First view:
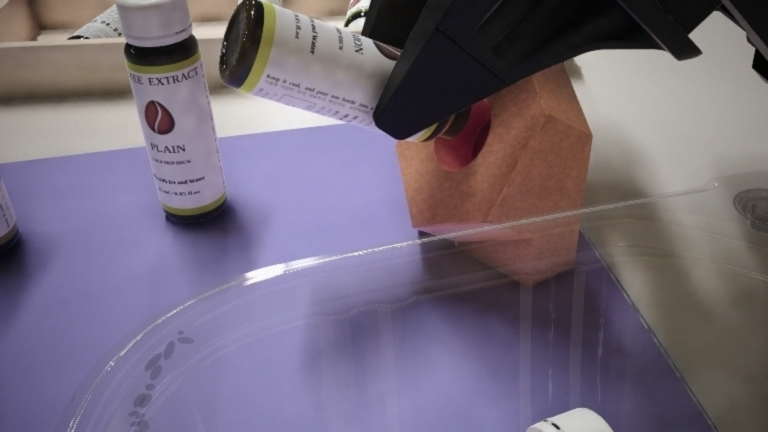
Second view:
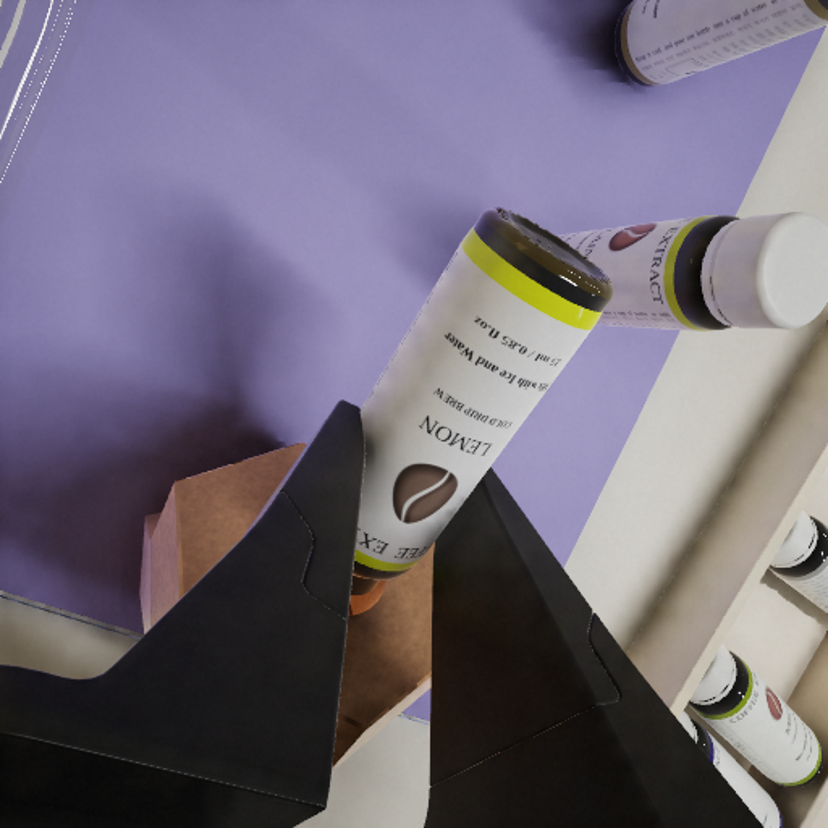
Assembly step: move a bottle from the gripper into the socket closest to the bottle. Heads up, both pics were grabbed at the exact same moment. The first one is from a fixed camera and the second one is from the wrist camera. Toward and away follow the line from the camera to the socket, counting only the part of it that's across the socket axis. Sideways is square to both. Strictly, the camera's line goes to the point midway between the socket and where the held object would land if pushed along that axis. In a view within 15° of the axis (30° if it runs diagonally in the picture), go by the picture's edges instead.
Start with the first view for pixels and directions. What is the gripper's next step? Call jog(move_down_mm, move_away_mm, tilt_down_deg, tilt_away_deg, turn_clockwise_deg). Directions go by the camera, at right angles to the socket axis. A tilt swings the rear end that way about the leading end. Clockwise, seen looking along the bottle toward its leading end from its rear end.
jog(4.5, 1.4, -5, -5, 0)
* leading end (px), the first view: [455, 112]
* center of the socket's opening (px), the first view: [461, 131]
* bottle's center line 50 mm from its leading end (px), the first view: [303, 63]
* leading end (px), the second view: [341, 561]
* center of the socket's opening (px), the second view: [328, 561]
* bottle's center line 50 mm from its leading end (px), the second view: [481, 352]
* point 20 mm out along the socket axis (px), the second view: [370, 496]
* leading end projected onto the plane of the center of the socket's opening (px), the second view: [329, 580]
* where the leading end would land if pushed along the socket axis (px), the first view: [470, 119]
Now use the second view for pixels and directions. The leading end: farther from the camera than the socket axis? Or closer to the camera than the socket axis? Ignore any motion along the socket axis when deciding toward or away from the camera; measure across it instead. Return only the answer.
closer
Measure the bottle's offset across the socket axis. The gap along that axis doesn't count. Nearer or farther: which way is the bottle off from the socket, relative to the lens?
Nearer
